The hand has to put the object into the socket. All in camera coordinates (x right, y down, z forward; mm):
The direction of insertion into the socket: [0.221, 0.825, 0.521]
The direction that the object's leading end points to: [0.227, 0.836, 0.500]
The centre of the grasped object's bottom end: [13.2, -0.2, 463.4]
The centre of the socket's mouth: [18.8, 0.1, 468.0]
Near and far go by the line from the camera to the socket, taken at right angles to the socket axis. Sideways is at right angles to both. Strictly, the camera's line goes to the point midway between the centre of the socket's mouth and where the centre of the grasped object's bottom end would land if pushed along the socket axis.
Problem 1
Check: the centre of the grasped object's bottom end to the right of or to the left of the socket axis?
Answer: Left

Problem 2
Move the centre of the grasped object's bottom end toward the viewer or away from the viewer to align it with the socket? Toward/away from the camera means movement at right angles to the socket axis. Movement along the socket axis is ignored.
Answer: Away

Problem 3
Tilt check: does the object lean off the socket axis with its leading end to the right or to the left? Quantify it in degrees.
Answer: 0°

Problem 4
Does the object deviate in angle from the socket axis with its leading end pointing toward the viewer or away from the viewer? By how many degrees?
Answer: Toward, 1°
